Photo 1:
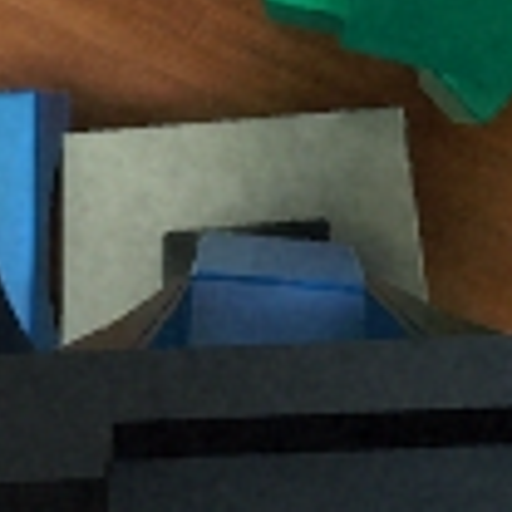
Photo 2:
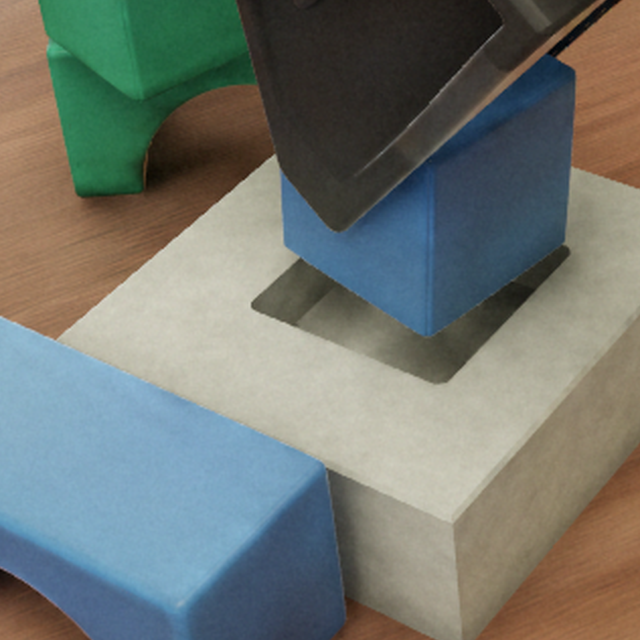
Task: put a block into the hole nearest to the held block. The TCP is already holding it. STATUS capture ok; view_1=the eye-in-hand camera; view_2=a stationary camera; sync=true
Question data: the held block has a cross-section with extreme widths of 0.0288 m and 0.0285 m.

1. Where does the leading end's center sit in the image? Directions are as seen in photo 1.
(271, 321)
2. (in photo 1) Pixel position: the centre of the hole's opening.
(251, 321)
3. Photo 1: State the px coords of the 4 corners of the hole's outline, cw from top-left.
(160, 231), (329, 217), (348, 417), (166, 432)
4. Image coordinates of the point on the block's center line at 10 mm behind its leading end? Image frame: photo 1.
(272, 340)
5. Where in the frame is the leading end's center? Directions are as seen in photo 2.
(424, 244)
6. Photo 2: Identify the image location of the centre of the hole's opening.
(411, 278)
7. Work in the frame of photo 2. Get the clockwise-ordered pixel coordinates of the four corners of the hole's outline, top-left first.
(245, 307), (384, 181), (575, 249), (442, 387)
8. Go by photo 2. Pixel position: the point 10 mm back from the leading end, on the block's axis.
(425, 188)
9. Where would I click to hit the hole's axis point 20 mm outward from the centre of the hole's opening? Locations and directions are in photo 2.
(400, 161)
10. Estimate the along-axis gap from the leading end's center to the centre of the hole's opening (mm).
3.0 mm
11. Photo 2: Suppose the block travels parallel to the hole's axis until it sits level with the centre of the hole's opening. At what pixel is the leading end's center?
(425, 261)
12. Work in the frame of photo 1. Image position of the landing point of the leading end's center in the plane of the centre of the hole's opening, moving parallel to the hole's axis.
(271, 317)
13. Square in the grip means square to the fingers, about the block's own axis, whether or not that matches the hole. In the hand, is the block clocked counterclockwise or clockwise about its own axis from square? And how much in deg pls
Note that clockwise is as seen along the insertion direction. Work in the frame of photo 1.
Clockwise, 6°
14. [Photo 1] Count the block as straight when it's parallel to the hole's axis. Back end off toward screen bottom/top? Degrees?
Toward screen bottom, 5°
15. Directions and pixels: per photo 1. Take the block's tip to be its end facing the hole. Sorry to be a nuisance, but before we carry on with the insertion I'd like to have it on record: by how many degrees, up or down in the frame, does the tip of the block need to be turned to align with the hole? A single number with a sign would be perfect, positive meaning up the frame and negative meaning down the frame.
-5°
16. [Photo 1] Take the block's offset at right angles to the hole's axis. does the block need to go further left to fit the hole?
yes
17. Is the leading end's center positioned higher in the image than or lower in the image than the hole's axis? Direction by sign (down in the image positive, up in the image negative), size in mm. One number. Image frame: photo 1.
-0.6
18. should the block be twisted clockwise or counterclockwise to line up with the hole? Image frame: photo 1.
counterclockwise
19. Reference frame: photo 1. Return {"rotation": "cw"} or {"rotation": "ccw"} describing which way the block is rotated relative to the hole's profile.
{"rotation": "cw"}
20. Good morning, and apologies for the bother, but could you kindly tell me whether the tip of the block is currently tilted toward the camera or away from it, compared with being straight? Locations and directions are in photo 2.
Away
